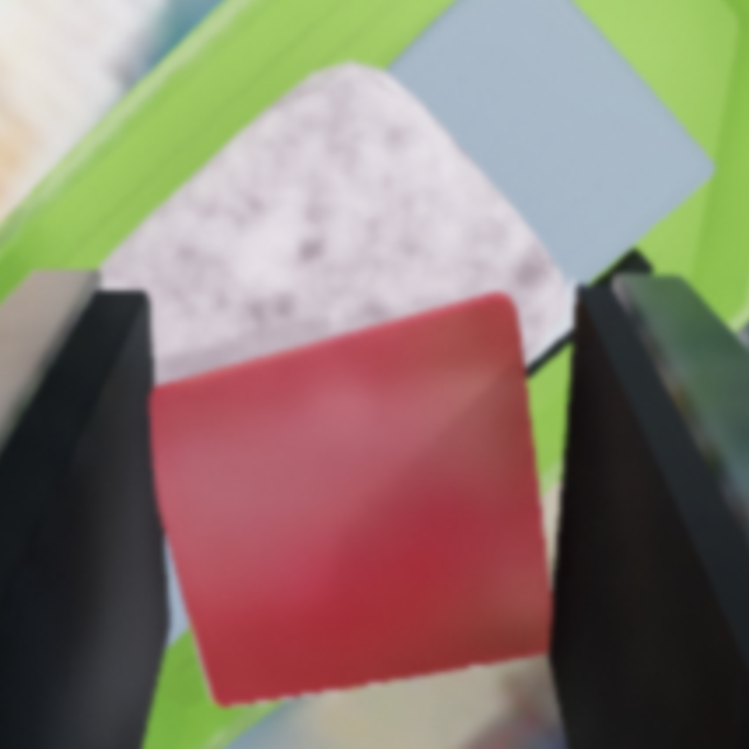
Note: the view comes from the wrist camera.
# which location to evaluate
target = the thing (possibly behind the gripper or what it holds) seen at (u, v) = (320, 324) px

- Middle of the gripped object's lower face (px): (352, 507)
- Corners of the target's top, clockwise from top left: (56, 334), (355, 61), (579, 316), (289, 561)
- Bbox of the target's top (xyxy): [56, 61, 579, 561]
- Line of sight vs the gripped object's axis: 29°
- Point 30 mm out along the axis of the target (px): (346, 469)
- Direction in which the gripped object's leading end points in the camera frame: [-0.01, -0.39, 0.92]
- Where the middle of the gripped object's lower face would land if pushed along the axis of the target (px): (324, 350)

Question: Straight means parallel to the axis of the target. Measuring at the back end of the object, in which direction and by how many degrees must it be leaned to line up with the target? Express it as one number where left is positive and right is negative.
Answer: -5°

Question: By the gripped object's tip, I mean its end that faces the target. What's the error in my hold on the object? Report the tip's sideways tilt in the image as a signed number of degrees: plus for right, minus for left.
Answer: 5°

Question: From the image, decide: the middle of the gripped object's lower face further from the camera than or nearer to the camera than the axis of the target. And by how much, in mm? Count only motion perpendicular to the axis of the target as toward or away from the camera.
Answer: 2 mm further

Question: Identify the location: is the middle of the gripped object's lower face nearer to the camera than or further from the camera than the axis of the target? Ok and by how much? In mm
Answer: 2 mm further
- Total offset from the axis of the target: 2 mm
